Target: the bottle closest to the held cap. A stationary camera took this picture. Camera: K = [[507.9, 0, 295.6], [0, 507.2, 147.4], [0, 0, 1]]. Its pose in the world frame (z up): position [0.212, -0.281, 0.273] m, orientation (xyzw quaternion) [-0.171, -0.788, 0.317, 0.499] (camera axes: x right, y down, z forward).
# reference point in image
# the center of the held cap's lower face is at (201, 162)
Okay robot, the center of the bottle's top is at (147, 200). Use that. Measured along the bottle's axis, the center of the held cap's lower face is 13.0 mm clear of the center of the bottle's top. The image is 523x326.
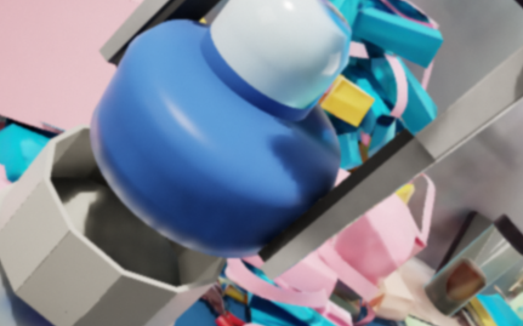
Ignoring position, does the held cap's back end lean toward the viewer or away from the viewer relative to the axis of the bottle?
toward
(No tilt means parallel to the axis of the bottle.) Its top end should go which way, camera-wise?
Away from the camera.
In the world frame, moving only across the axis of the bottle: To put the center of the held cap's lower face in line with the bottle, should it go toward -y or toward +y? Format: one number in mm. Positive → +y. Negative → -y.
2
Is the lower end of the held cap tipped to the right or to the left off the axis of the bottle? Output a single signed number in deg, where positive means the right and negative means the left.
4
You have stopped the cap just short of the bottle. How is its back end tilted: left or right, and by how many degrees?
Left, 4°
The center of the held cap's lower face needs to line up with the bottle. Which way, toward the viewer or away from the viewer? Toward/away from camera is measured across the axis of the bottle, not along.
toward
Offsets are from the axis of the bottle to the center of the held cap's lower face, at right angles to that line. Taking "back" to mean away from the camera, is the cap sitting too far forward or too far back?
too far back
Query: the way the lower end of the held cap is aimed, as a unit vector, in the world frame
[-0.20, -0.02, -0.98]
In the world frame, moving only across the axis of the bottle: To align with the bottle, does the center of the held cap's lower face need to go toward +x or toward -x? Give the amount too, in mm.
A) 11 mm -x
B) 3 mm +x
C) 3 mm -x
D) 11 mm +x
D
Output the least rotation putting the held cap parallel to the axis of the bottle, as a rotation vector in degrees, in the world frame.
[1, -11, 0]
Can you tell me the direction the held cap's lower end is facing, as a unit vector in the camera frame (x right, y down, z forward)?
[-0.59, 0.65, 0.48]
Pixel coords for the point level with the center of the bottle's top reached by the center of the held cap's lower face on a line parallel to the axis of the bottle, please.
(172, 193)
